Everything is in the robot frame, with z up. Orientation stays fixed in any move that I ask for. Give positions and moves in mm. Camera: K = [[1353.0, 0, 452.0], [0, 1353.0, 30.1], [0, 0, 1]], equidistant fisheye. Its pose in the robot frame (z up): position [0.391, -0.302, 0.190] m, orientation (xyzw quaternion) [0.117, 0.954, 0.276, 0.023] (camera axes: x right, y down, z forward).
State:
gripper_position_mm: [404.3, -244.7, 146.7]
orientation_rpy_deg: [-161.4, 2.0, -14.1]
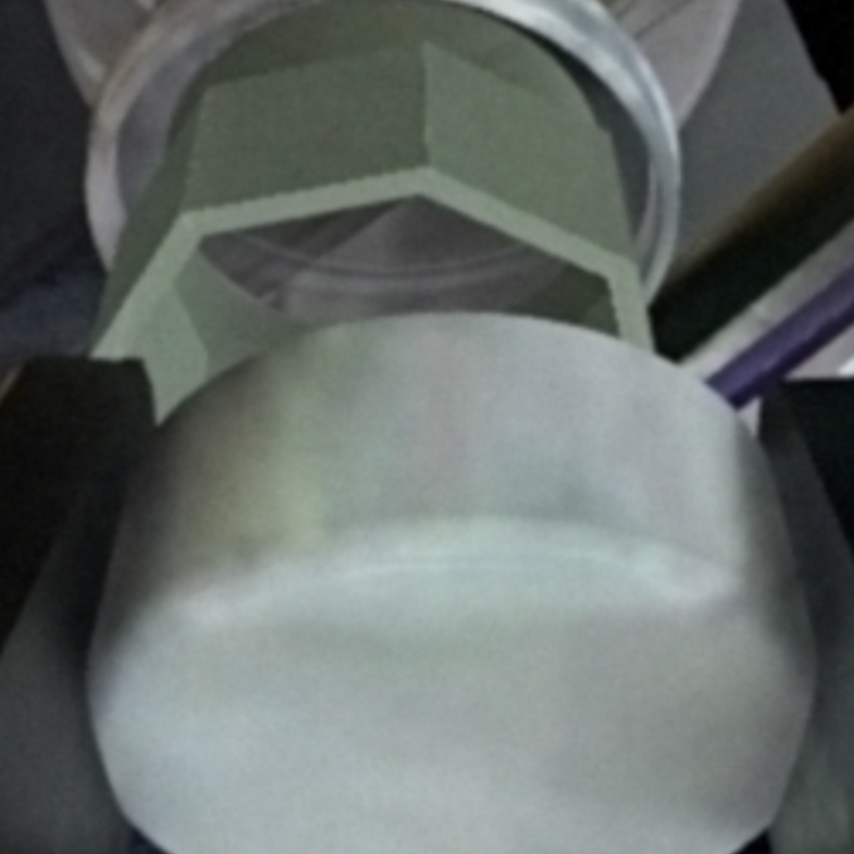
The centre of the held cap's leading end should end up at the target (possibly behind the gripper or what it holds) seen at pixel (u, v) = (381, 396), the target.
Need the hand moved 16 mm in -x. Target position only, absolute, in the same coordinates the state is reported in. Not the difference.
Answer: [388.3, -244.7, 146.7]
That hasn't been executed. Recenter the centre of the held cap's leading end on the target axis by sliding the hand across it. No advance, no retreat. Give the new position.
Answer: [405.6, -253.9, 146.7]
